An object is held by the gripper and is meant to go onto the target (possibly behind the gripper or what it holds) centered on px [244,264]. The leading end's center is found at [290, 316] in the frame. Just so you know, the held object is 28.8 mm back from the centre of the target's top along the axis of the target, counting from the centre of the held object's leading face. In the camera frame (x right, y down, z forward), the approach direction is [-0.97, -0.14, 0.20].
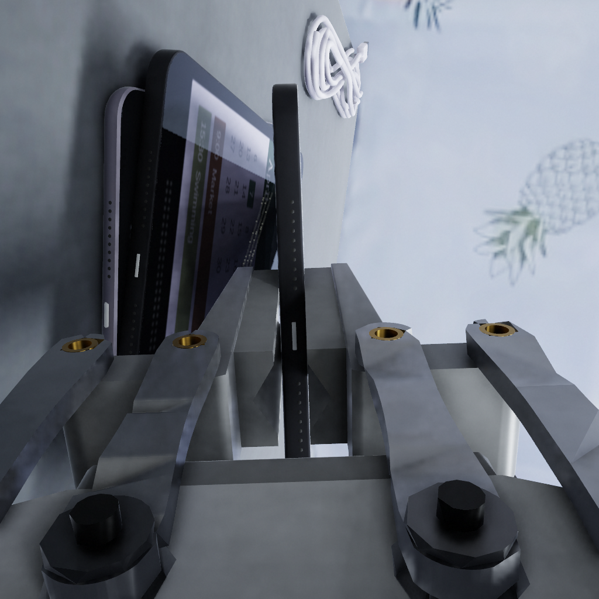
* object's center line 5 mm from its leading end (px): [302, 316]
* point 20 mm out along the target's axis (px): [286, 270]
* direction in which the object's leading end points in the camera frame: [-1.00, 0.04, 0.01]
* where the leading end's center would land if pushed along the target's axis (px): [224, 306]
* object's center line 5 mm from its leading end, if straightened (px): [301, 318]

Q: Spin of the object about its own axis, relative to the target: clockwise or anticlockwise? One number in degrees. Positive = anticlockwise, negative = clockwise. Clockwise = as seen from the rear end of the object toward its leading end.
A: -3.0

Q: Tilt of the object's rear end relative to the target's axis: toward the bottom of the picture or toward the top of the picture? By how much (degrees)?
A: 10.2° up

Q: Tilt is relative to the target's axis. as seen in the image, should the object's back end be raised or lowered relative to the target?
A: it should be lowered.

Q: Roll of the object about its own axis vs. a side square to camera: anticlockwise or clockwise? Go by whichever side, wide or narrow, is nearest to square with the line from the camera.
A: anticlockwise

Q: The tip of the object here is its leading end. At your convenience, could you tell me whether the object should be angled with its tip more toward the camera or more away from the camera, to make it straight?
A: Away

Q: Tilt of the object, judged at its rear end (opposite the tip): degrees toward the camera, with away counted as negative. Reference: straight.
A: -11.1°

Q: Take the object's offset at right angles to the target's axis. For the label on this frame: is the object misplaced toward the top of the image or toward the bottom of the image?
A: Bottom

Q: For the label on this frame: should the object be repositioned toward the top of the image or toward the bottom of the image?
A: Top

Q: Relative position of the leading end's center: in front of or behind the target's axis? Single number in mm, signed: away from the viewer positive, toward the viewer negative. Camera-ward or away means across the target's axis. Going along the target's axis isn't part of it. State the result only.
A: -20

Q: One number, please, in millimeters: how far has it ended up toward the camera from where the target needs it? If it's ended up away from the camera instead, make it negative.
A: +20 mm
